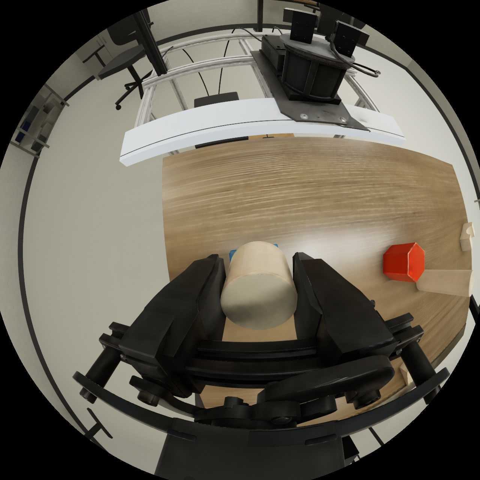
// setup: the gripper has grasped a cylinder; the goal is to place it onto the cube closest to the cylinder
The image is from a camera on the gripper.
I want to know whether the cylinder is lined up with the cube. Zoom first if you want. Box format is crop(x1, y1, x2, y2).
crop(190, 210, 310, 330)
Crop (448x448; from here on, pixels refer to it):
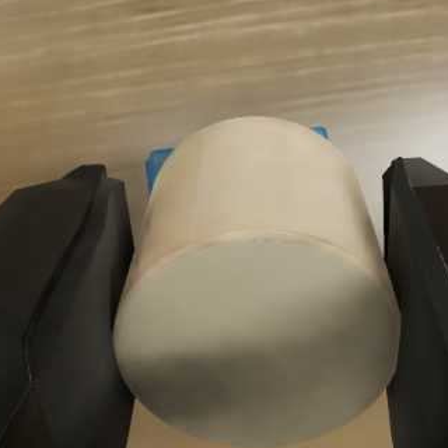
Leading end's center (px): (257, 214)
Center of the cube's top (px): (249, 226)
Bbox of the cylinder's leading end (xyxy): [151, 115, 363, 299]
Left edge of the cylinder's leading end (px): (150, 211)
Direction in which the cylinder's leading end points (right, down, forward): [0.10, -0.35, 0.93]
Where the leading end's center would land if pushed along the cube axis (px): (251, 209)
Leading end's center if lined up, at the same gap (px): (254, 233)
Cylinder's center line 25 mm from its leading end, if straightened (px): (273, 230)

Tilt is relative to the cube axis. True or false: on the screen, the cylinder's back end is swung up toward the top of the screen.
False

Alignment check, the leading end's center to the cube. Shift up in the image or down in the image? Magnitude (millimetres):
Down, 3 mm

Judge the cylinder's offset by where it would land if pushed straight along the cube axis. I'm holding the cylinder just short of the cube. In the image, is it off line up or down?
up

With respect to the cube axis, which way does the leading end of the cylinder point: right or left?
Right
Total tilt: 26°
